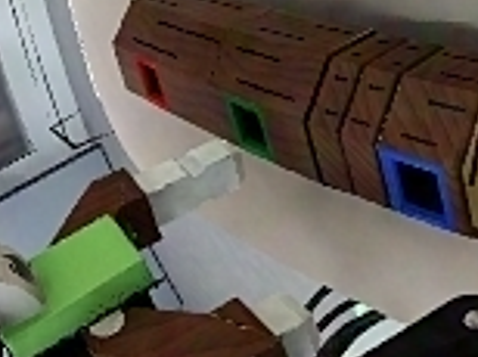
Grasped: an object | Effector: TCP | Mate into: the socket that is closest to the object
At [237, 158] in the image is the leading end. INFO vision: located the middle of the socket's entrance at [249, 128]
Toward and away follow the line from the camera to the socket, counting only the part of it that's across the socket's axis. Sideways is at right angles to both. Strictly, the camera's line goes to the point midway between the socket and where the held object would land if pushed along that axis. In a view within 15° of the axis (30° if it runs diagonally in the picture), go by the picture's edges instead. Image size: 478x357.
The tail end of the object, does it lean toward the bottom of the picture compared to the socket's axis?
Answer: no
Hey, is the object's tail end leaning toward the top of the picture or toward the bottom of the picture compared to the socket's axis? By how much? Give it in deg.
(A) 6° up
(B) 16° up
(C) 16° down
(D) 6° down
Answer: A
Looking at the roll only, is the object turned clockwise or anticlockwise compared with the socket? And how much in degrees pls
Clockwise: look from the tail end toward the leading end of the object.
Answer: Hard to tell from this view: somewhere between 10° clockwise and 27° anticlockwise. A closer look or another angle would help.
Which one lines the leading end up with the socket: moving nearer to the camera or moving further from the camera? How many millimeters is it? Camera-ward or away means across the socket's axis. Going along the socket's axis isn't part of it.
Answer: Hard to tell from this view: probably between 4.0 mm nearer and 7.0 mm further. A closer look or another angle would help.
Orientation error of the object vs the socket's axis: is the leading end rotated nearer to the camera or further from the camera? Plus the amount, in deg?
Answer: 6° nearer
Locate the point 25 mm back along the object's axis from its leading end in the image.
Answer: [168, 190]
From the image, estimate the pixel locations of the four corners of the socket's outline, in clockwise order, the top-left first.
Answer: [231, 103], [256, 113], [268, 153], [242, 141]
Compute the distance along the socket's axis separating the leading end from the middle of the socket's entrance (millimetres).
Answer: 10.4
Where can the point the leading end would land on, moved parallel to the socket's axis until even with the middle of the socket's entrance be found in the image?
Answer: [261, 143]
